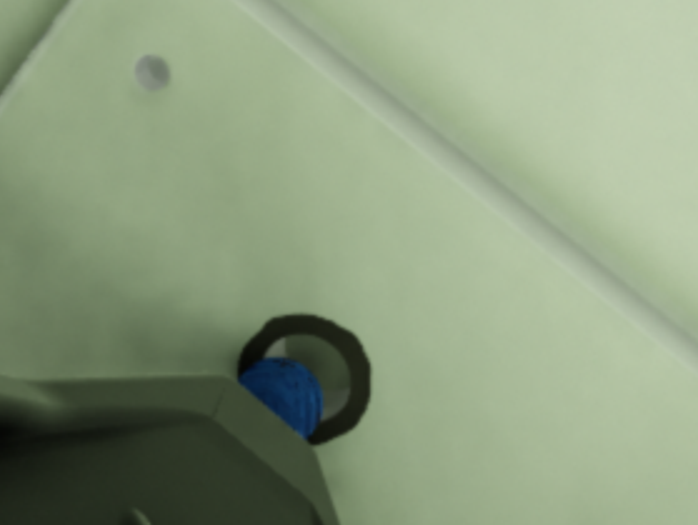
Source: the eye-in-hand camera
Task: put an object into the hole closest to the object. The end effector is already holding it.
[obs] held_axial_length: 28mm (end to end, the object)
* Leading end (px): (280, 398)
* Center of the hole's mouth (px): (304, 379)
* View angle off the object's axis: 24°
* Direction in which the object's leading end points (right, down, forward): [0.29, -0.13, 0.95]
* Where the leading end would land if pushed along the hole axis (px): (283, 394)
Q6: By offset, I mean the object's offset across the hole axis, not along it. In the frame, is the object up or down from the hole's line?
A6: It's down from the line in the frame.
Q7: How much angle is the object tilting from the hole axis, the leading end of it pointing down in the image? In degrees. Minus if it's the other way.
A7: +1
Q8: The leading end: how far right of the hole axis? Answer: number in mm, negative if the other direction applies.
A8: -2
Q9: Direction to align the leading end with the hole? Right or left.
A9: Right
